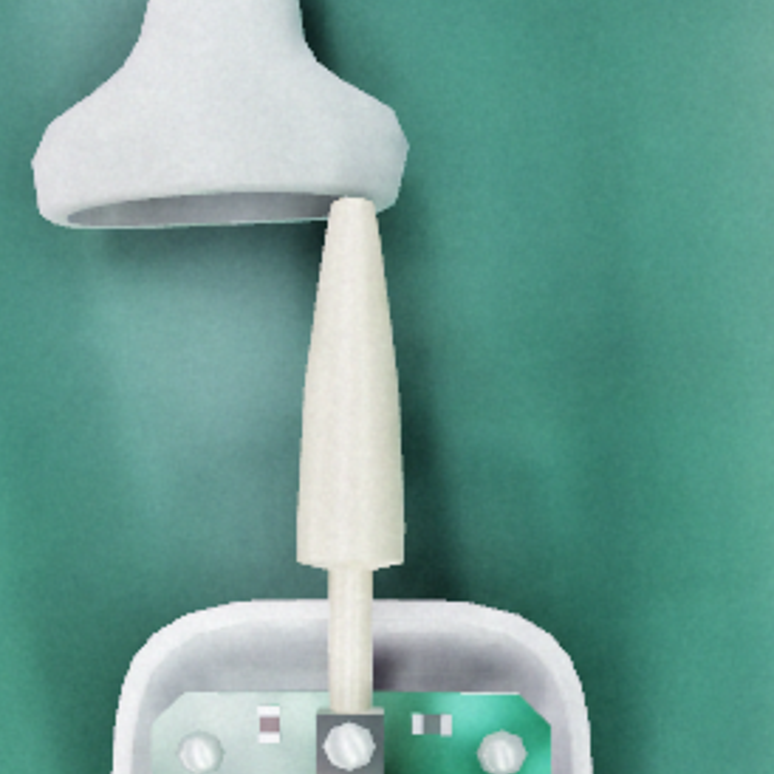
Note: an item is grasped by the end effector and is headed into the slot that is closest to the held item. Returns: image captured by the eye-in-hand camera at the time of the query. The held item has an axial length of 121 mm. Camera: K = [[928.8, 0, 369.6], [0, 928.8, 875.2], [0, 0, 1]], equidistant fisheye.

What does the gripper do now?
Tilt the item's back end 9° farther from the camera, pivoting on its leading end. Move the item 9.4 mm left and 7.3 mm farther from the camera. Then slide it straight in.
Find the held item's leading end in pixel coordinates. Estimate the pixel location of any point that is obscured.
(352, 205)
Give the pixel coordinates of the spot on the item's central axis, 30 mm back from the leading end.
(350, 647)
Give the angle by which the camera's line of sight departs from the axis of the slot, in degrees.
76°
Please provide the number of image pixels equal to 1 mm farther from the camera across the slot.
3.2
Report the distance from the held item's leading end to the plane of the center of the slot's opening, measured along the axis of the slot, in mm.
1.6 mm
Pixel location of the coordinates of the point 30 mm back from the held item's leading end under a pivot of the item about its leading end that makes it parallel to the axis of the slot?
(342, 637)
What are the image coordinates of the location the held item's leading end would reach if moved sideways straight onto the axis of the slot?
(214, 228)
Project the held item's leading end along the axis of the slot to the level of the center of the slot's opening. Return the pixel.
(353, 183)
